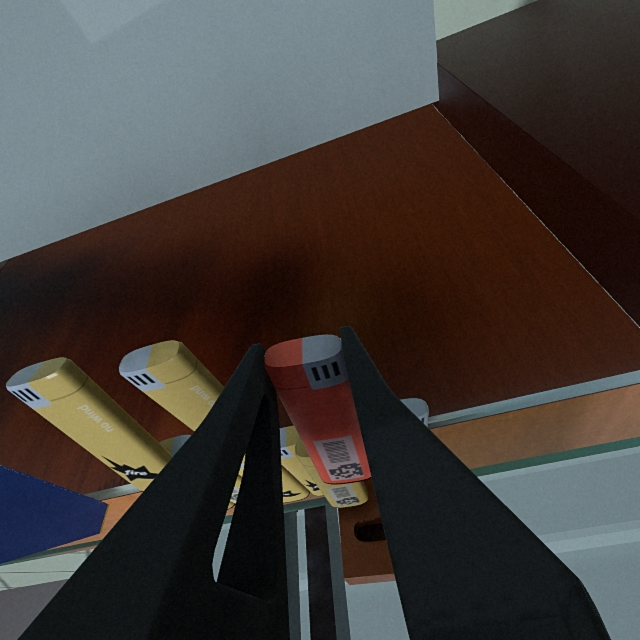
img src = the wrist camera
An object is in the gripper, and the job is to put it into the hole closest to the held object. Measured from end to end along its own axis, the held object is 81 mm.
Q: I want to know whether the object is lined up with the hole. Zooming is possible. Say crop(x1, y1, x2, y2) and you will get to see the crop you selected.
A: crop(190, 360, 470, 640)
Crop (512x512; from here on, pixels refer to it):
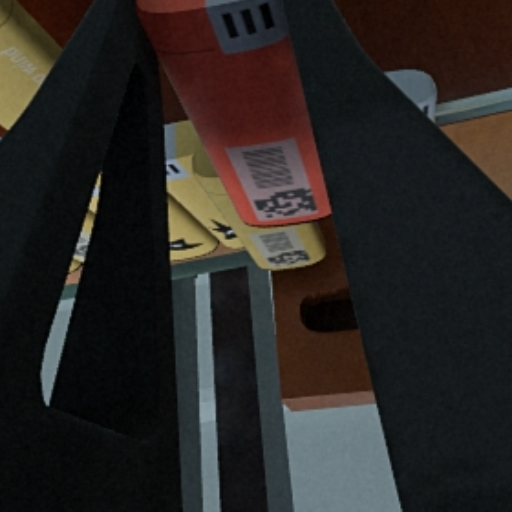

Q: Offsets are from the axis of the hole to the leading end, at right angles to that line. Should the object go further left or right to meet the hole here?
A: right

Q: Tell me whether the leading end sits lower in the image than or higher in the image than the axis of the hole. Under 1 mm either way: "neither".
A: higher

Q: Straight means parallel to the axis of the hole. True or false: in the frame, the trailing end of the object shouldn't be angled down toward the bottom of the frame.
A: False

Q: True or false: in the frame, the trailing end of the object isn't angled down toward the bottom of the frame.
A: True

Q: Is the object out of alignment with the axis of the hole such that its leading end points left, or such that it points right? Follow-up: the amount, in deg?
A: right, 2°
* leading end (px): x=289, y=203
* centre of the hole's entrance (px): x=339, y=309
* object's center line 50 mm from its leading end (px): x=245, y=88
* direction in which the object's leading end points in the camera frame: [0.22, 0.72, 0.66]
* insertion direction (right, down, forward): [0.19, 0.66, 0.73]
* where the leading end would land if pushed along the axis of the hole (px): x=323, y=292
